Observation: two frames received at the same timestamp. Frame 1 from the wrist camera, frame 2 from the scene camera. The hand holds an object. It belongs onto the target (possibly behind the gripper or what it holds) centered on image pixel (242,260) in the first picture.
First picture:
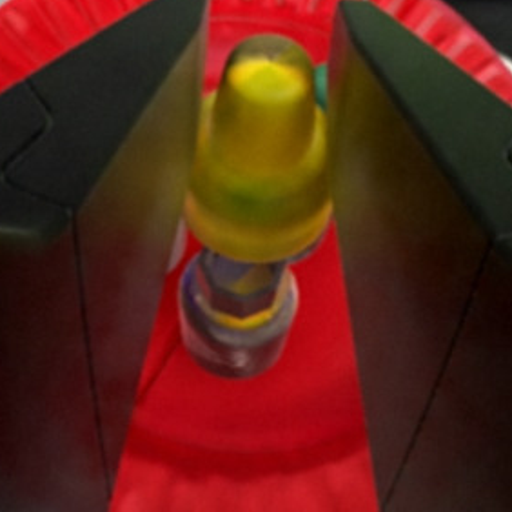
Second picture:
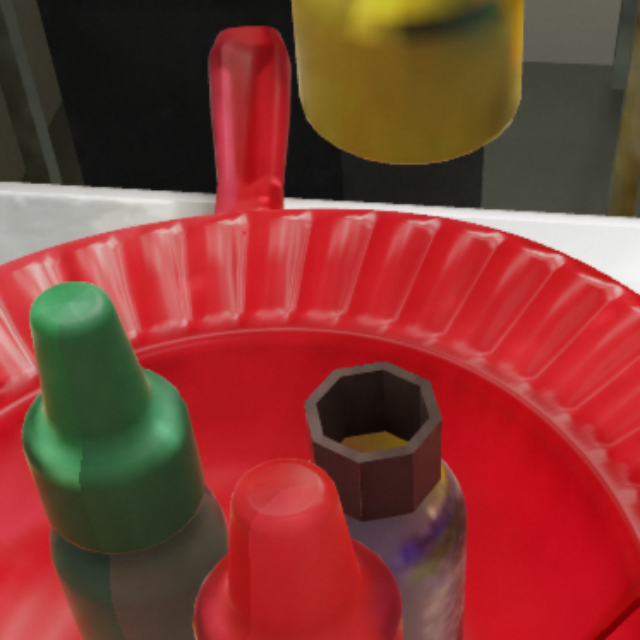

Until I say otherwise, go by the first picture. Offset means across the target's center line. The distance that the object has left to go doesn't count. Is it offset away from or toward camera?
Toward
